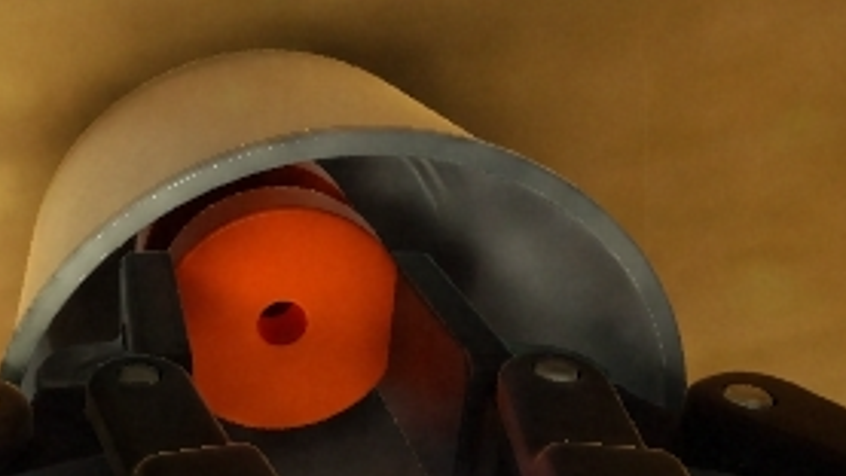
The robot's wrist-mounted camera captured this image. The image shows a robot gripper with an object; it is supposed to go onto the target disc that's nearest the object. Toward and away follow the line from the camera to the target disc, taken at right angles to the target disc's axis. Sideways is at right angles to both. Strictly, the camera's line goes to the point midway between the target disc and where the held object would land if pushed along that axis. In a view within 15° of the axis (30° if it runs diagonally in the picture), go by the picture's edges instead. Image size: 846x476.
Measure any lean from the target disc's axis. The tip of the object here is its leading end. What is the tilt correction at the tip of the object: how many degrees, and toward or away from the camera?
3° toward the camera
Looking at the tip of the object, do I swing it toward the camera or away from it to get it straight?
Toward
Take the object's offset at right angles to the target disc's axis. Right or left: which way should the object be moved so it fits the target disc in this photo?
left
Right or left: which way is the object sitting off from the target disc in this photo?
right
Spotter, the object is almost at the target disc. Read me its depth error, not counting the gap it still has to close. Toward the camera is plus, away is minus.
-2.0 mm
